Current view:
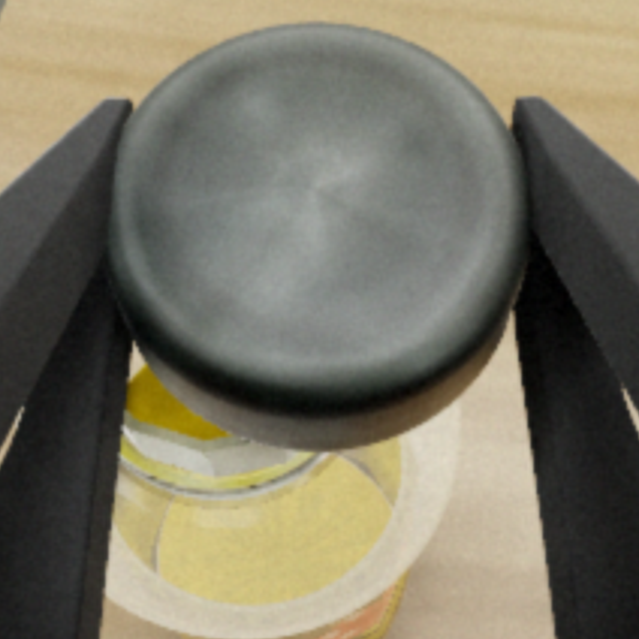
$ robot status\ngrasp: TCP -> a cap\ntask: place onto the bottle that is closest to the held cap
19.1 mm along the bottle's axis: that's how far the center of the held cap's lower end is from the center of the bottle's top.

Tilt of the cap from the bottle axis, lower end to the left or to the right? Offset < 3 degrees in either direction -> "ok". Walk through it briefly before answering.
Lower end at [317, 262]
10 mm back along its center line: [315, 223]
If it were straight, that would be at [316, 222]
The difference has a component of 0.6 px to the left
At about 10.24 px/mm, that's 0.6 / 10.24 = 0.1 mm
Its upper end leans asin(0.1 / 10) = 1° that way, so its lower end points to the right
Final answer: ok
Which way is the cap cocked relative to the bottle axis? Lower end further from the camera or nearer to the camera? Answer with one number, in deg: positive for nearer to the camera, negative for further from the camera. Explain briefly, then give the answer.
If it were straight, the cap would be seen about 23° from end-on
It's seen about 23° from end-on
Its upper end leans 23 - 23 = 0°
Final answer: 0
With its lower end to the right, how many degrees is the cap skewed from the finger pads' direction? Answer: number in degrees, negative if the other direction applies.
1
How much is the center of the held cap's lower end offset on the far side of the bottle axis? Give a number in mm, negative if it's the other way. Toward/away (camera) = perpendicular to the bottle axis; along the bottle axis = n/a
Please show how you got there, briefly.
Lower end at [317, 262], bottle at [212, 310]
Gap along the axis ≈ 19.1 mm
Pushed straight on, it lands at [318, 324]
Its miss has a component of 27.2 px nearer to the camera
Scale that way ≈ 7.6 px/mm
Offset = 27.2 / 7.6 = 3.6 mm
Final answer: -3.6
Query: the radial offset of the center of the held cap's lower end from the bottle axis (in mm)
12.9
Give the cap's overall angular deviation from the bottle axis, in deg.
1
